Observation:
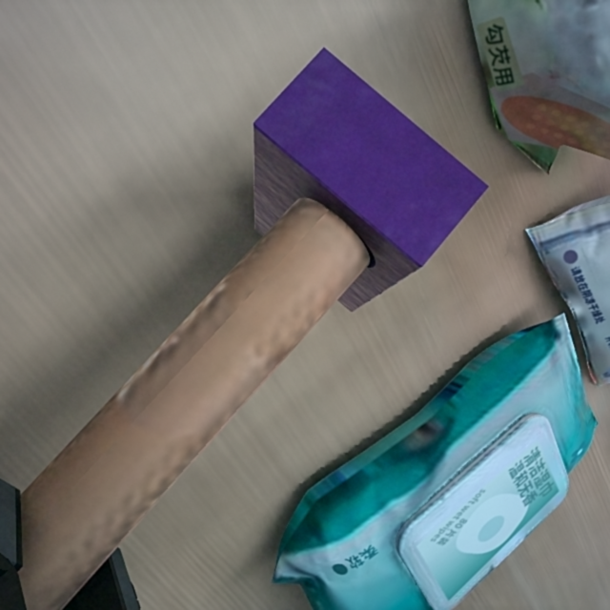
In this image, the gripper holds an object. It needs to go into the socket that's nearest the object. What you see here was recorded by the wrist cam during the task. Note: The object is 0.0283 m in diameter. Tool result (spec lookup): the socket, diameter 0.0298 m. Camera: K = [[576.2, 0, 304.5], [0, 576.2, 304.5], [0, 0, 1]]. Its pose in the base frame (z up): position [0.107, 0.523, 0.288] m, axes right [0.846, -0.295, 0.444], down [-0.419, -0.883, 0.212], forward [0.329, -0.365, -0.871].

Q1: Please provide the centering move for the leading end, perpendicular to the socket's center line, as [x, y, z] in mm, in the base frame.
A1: [2.2, -4.7, -7.0]
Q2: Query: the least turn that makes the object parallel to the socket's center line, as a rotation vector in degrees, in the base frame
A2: [0, 0, 1]
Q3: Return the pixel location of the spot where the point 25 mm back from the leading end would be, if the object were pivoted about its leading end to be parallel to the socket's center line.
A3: [279, 294]
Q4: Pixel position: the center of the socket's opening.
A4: [337, 235]
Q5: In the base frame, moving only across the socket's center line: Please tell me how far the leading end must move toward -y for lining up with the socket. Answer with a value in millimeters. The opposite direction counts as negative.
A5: 5
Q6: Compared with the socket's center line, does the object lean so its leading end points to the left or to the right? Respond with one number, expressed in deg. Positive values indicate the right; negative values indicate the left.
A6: 1
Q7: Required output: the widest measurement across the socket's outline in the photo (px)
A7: 97
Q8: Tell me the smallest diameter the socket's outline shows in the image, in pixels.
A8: 26
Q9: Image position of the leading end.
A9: [334, 230]
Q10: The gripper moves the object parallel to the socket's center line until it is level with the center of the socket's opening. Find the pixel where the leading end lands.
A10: [338, 225]
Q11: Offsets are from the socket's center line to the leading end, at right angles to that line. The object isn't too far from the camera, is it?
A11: No, it isn't.
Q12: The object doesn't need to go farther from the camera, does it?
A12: Yes, it does.
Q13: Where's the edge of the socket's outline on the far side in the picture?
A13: [329, 244]
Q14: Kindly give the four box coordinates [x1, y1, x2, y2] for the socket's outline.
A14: [300, 201, 375, 267]
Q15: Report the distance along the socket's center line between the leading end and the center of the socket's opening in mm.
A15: 2 mm
